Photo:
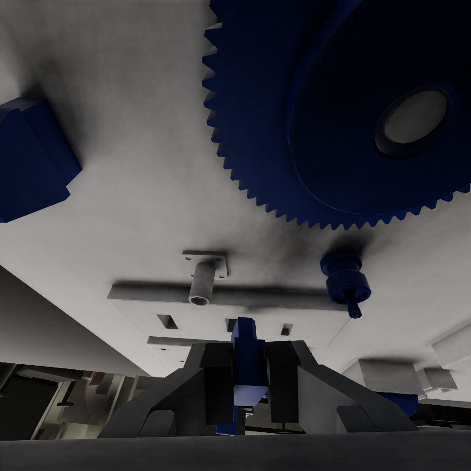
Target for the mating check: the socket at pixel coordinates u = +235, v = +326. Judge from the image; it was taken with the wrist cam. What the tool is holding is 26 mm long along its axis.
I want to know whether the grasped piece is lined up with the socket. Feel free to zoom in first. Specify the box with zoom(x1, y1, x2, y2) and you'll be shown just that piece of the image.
zoom(150, 280, 320, 450)
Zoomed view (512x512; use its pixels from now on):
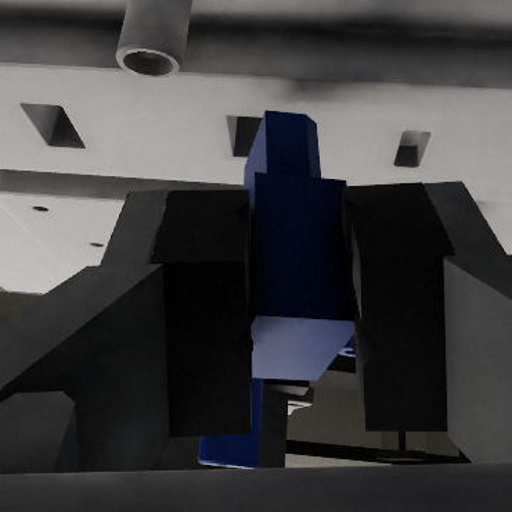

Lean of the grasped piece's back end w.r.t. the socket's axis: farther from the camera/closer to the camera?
Closer

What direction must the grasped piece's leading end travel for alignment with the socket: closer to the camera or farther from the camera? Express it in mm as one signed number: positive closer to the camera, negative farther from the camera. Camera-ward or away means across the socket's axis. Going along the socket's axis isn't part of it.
-19

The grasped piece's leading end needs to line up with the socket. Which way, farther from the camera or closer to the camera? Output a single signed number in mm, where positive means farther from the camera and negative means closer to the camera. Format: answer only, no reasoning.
19

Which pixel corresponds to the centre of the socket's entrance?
(258, 139)

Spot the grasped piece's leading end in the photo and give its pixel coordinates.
(280, 143)

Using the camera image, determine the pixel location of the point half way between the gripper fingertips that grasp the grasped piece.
(296, 236)

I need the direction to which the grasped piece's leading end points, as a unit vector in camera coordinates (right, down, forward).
[-0.01, -0.62, 0.79]

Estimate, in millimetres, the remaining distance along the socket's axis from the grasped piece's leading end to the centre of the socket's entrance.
8 mm

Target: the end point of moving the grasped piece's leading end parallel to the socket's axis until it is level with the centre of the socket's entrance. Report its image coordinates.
(282, 95)

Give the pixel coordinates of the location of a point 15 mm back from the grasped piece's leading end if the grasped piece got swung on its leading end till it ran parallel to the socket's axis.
(274, 255)
